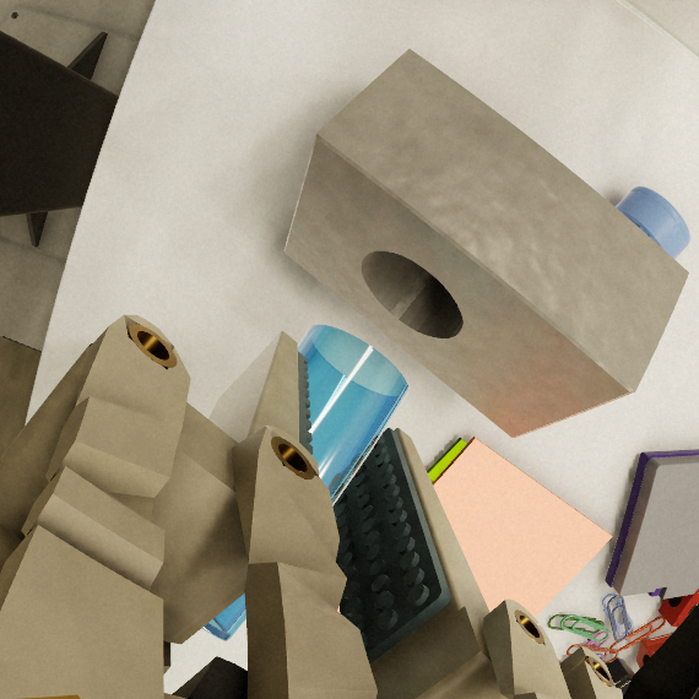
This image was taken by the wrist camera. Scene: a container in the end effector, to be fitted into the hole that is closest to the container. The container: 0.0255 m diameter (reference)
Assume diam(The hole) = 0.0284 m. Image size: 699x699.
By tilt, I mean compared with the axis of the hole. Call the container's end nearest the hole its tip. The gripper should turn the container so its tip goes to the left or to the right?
So the tip goes to the right.

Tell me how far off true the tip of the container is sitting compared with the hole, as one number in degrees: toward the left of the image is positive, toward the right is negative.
5°

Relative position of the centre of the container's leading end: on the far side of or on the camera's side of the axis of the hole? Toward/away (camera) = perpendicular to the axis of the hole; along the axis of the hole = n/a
camera's side

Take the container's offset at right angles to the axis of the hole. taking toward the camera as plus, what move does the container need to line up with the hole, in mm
-4.0 mm
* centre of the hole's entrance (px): (410, 296)
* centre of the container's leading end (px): (357, 363)
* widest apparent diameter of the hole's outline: 121 px
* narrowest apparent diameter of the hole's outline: 56 px
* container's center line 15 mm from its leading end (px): (318, 419)
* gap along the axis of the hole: 22.6 mm
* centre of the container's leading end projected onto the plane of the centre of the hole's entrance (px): (415, 290)
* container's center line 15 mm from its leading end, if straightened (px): (313, 415)
